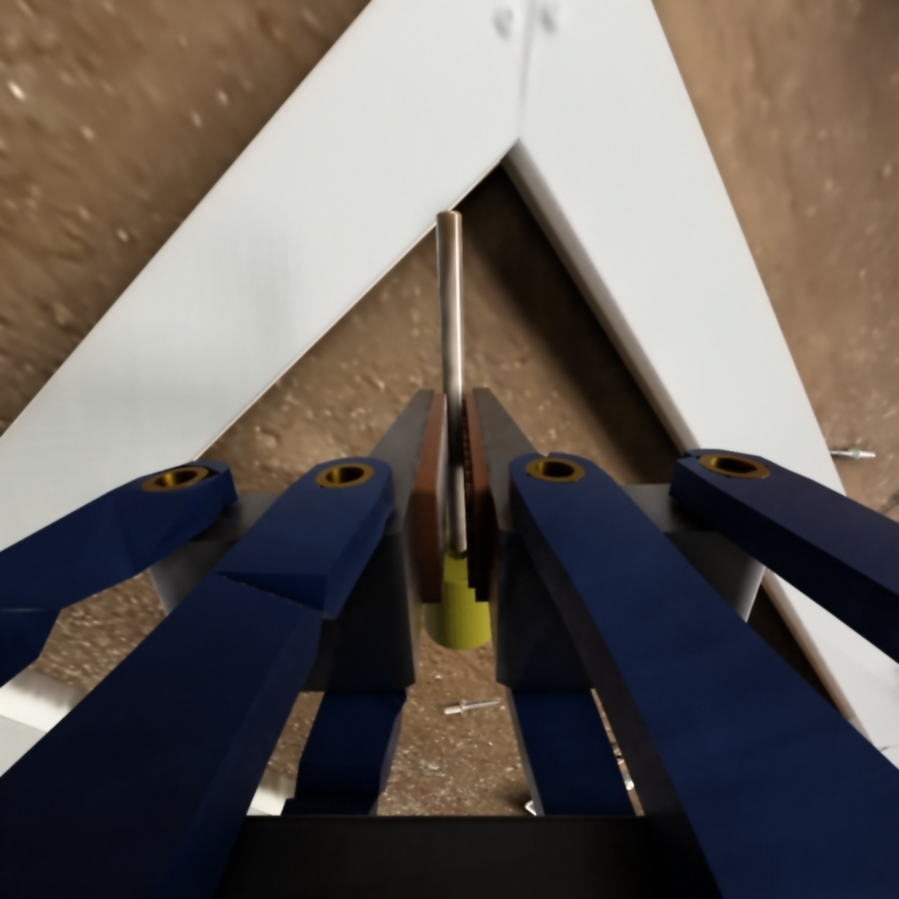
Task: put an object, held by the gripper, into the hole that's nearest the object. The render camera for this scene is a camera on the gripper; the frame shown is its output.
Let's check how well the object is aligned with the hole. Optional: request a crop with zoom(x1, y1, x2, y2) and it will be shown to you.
zoom(380, 450, 520, 590)
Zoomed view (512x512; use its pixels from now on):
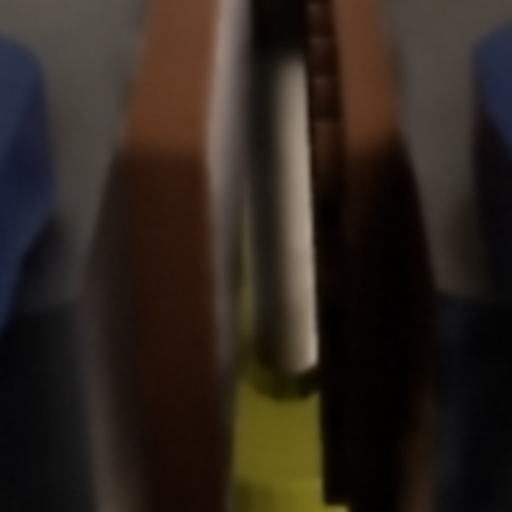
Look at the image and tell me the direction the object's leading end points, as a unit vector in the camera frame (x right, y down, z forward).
[0.03, 0.94, 0.33]
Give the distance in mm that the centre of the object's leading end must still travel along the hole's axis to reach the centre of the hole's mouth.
2 mm
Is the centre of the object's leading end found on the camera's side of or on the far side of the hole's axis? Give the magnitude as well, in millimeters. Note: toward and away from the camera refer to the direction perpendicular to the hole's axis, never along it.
0 mm
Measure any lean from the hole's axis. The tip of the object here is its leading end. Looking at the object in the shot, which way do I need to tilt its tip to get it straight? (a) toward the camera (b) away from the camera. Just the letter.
b
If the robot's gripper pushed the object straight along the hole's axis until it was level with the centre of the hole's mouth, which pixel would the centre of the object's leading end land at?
(287, 373)
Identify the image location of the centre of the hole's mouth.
(287, 372)
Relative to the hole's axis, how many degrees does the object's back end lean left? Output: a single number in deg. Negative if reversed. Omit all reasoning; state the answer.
0
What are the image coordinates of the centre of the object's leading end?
(286, 356)
